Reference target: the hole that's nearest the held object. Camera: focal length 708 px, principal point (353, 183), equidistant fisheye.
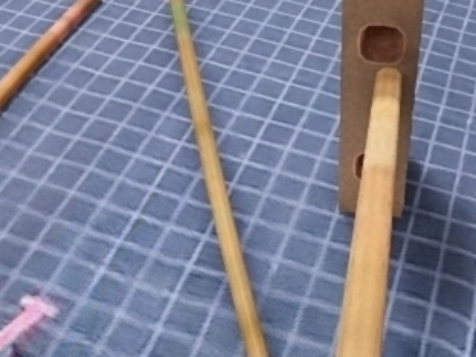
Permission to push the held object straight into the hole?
No. Tilt the held object's rear end 12° further from the camera, pivoting on its leading end. Move the held object 0.33 cm to the left. Then push it straight in.
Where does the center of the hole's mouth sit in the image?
(381, 44)
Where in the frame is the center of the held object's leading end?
(389, 76)
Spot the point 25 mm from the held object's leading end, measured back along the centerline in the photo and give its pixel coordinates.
(384, 118)
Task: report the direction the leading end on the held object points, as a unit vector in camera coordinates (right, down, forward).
[0.09, -0.53, 0.84]
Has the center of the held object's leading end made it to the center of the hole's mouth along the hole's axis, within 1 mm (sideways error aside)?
no
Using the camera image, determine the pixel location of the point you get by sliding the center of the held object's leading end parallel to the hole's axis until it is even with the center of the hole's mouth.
(393, 44)
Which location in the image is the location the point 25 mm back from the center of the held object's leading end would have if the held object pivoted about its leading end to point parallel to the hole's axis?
(381, 135)
